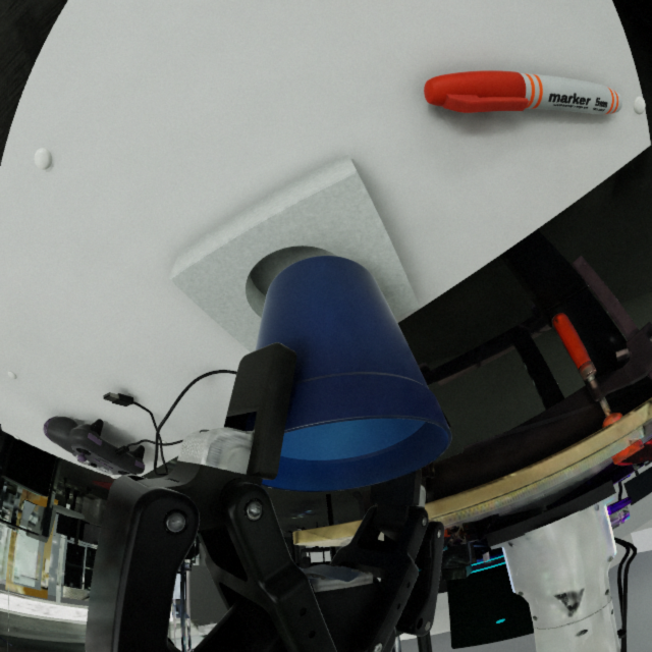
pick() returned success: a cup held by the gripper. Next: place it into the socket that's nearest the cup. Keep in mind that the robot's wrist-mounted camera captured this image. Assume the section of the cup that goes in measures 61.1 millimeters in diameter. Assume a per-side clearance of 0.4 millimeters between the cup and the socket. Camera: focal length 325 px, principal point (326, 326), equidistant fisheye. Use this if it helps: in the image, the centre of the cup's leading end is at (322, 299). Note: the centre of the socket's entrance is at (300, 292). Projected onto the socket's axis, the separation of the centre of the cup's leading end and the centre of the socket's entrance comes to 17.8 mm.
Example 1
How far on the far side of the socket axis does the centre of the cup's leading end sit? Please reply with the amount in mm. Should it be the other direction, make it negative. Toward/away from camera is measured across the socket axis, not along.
-9.1
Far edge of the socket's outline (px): (304, 329)
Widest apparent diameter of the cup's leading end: 111 px
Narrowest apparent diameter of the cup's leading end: 82 px
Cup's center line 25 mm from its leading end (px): (327, 337)
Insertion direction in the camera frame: [-0.09, -0.73, 0.68]
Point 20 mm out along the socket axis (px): (301, 317)
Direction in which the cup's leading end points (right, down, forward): [-0.10, -0.73, 0.68]
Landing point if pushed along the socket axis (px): (319, 277)
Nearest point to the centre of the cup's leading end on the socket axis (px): (301, 314)
